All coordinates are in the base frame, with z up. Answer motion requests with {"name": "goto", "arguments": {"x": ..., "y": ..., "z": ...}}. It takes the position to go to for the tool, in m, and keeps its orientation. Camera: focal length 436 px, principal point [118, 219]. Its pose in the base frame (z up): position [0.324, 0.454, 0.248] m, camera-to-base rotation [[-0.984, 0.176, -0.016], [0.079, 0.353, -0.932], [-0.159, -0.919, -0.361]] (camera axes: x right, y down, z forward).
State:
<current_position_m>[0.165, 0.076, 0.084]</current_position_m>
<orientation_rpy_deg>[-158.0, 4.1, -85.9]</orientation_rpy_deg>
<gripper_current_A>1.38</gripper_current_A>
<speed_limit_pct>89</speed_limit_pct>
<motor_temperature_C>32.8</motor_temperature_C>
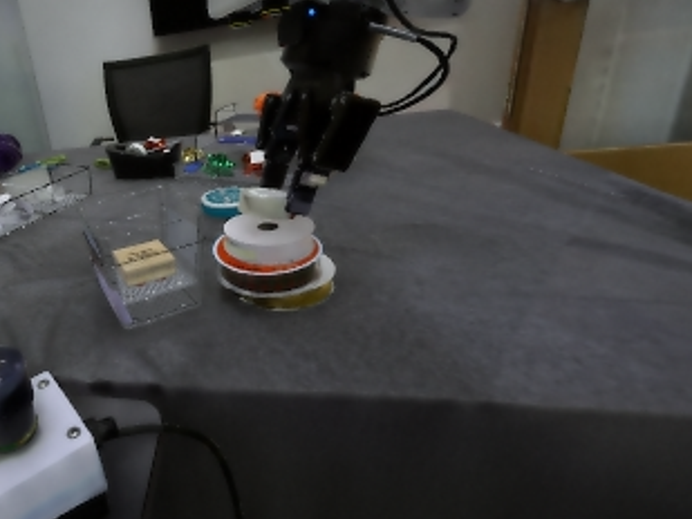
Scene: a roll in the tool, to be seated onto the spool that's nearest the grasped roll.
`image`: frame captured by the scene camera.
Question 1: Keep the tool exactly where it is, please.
{"name": "goto", "arguments": {"x": 0.165, "y": 0.076, "z": 0.084}}
